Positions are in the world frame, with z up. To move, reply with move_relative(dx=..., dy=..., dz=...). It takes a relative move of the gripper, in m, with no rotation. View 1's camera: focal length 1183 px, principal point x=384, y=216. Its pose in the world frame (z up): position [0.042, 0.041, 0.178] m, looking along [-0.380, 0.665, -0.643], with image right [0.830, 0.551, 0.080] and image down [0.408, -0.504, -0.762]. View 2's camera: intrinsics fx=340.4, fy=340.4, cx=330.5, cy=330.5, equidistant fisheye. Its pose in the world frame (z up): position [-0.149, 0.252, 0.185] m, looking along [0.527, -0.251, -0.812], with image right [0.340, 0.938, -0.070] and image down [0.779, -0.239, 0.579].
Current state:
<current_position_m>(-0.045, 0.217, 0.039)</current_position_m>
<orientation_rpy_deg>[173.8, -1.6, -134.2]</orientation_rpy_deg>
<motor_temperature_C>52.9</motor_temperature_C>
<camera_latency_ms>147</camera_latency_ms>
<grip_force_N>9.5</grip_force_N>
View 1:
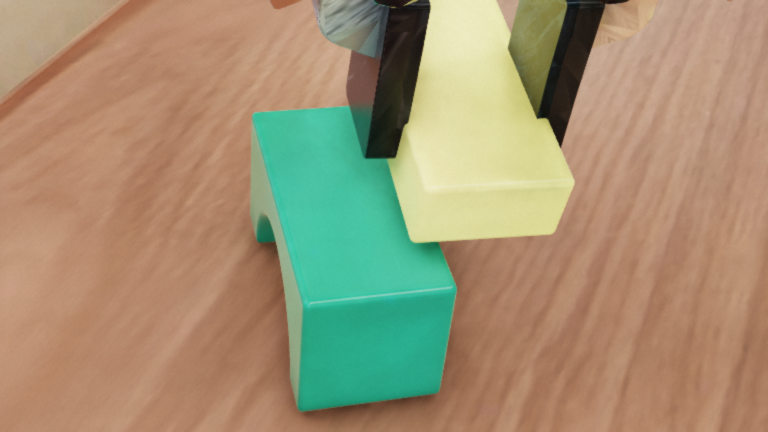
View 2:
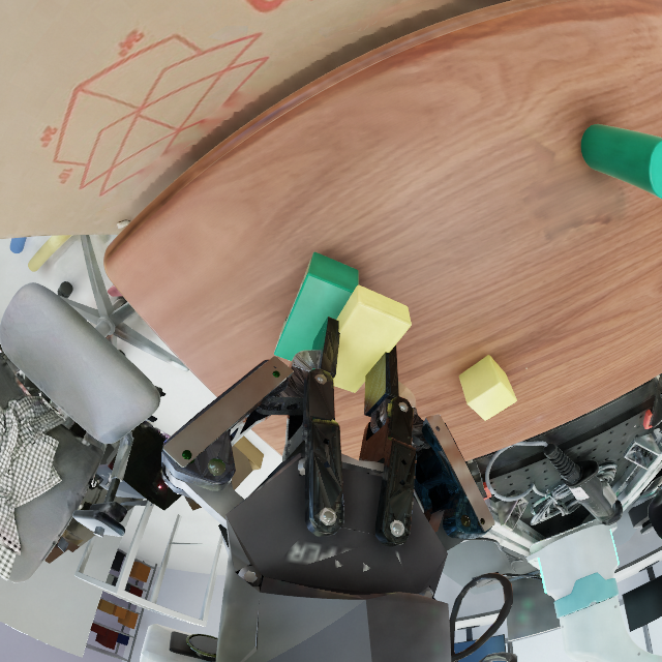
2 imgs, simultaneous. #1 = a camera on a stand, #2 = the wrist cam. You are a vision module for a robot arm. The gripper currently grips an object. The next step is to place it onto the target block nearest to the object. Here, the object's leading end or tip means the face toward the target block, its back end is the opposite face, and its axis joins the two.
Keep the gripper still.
move_relative(dx=0.000, dy=0.000, dz=0.000)

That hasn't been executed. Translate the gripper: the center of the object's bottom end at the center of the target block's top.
move_relative(dx=-0.008, dy=-0.023, dz=-0.005)
